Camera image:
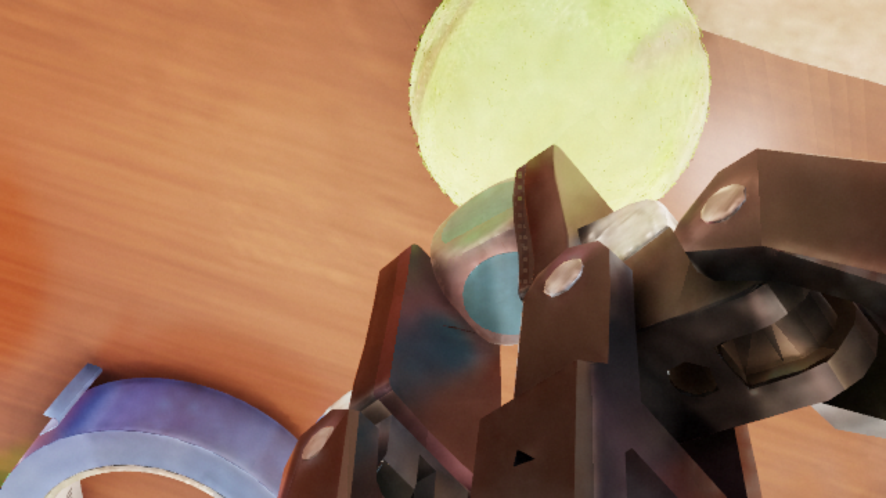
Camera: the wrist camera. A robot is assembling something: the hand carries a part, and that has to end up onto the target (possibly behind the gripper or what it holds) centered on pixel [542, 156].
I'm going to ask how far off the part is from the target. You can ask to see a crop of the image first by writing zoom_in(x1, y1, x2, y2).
zoom_in(360, 0, 740, 380)
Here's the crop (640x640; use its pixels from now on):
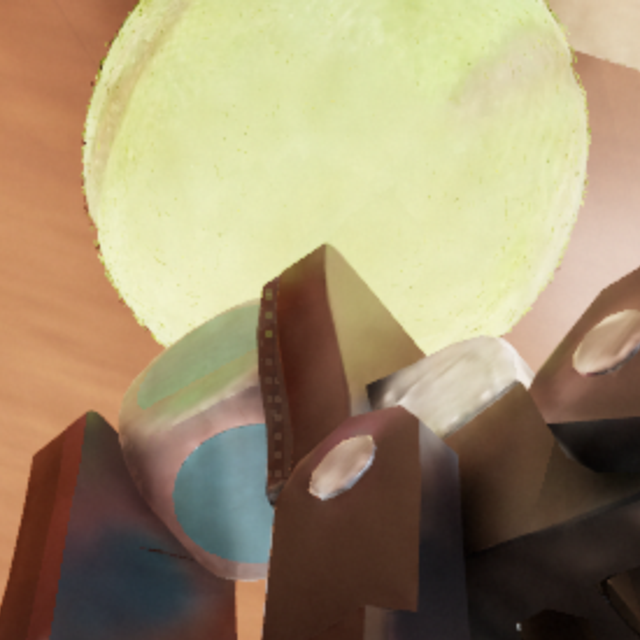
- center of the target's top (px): (306, 262)
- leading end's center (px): (265, 384)
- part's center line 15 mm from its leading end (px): (260, 456)
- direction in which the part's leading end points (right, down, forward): [0.10, -0.45, 0.89]
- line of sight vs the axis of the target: 26°
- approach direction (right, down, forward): [0.17, -0.51, 0.84]
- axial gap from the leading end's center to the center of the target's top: 32 mm
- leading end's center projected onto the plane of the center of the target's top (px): (296, 246)

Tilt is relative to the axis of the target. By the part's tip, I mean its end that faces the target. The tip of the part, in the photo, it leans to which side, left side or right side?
left

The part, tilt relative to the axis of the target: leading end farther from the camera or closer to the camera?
farther

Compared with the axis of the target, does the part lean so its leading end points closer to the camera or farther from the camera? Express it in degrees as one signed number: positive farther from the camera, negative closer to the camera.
5

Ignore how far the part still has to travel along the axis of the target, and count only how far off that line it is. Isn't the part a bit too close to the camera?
Yes

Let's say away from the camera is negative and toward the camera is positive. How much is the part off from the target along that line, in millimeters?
+2 mm

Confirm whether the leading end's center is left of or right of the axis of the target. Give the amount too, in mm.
left, 2 mm

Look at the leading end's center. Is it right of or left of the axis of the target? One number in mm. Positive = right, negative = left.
-2
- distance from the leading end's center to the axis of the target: 2 mm
